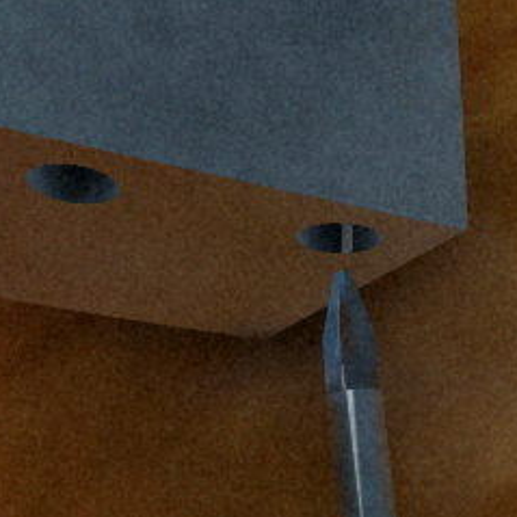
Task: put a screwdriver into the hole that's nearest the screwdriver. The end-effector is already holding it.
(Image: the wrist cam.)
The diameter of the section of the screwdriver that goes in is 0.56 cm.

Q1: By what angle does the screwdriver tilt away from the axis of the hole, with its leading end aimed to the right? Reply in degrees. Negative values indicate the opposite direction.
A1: -5
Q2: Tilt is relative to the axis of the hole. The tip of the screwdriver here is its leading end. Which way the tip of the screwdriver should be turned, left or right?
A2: It should be turned to the right.
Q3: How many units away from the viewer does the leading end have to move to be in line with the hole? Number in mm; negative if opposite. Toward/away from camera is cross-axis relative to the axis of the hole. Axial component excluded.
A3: 5.3
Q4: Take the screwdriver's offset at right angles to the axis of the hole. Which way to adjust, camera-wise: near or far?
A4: Far.
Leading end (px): (341, 271)
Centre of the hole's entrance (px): (339, 238)
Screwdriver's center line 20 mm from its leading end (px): (361, 463)
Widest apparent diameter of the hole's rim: 85 px
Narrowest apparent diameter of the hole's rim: 30 px
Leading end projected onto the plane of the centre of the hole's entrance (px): (342, 221)
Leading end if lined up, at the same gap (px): (338, 286)
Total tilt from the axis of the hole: 5°
